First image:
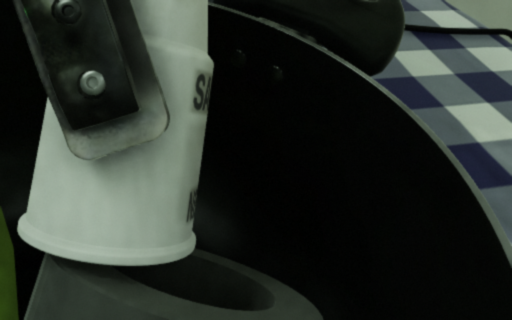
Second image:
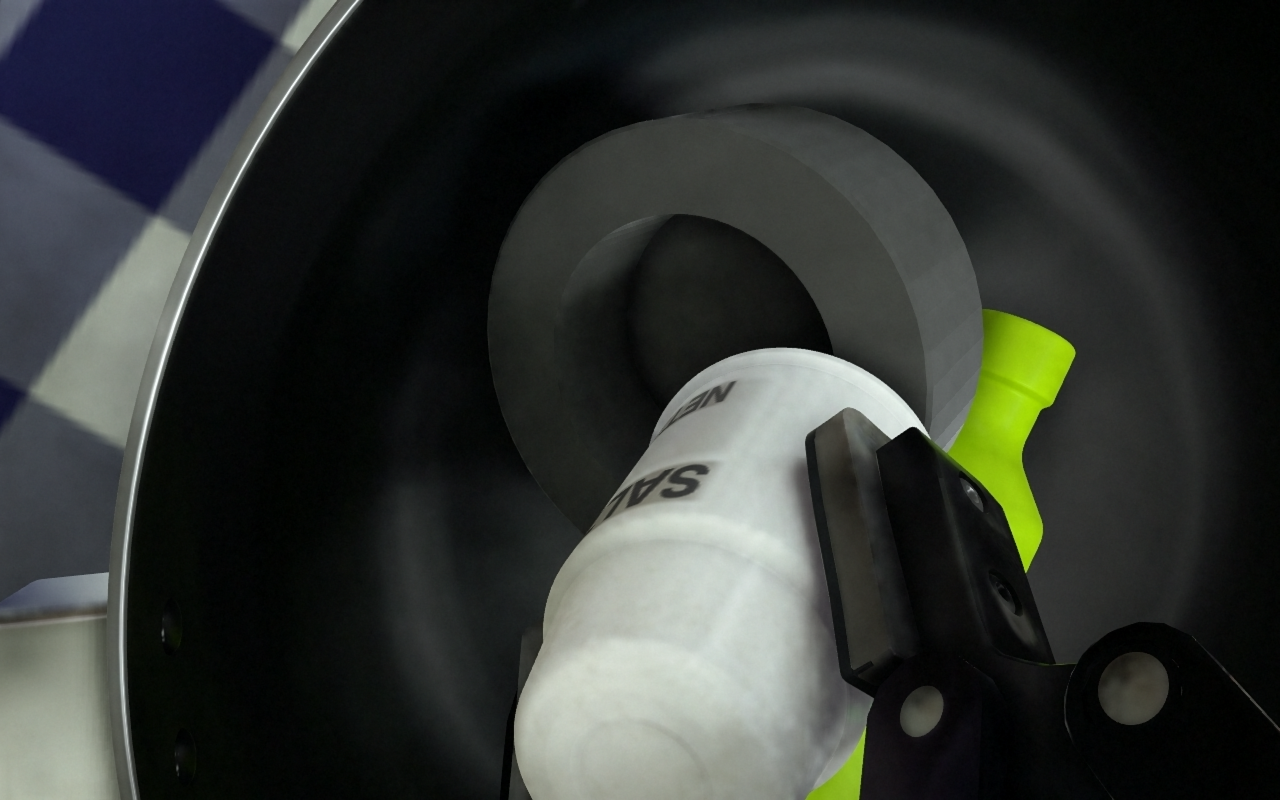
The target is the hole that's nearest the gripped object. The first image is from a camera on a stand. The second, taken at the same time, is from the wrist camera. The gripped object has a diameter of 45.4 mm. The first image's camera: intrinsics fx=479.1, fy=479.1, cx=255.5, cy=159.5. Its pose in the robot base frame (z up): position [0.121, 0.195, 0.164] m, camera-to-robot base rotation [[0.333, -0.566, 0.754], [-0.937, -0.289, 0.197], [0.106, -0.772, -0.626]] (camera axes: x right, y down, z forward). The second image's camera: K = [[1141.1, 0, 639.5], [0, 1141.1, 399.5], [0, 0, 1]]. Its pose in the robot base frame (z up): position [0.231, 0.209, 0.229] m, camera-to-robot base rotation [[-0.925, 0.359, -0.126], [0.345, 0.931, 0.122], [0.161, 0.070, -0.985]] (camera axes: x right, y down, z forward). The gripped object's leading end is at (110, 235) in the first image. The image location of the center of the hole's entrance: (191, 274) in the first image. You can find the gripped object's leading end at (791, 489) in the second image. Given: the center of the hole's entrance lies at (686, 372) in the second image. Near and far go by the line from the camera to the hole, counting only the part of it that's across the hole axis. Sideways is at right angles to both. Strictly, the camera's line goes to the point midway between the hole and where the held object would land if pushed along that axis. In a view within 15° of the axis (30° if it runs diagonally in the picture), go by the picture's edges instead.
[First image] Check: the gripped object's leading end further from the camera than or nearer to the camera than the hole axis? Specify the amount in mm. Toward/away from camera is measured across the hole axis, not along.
6 mm nearer
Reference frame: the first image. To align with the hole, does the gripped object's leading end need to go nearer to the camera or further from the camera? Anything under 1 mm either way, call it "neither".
Further
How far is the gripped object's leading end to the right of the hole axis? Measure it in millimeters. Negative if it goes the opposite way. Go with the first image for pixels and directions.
-24
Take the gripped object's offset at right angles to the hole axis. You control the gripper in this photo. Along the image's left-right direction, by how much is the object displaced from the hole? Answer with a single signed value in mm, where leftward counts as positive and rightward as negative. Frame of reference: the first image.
+24 mm
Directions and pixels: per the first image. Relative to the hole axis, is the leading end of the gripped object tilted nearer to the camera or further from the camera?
Further
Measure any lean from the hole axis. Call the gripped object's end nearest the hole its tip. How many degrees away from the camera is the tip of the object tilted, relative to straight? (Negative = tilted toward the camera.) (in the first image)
6°
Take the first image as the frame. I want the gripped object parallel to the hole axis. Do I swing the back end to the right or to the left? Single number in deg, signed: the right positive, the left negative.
8
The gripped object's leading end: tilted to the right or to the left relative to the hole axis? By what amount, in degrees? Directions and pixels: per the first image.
8° right
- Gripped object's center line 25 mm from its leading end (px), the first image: (125, 143)
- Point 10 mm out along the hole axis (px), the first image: (202, 240)
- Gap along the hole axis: 6 mm
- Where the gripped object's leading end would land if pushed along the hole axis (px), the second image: (805, 476)
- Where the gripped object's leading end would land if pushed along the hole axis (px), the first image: (104, 255)
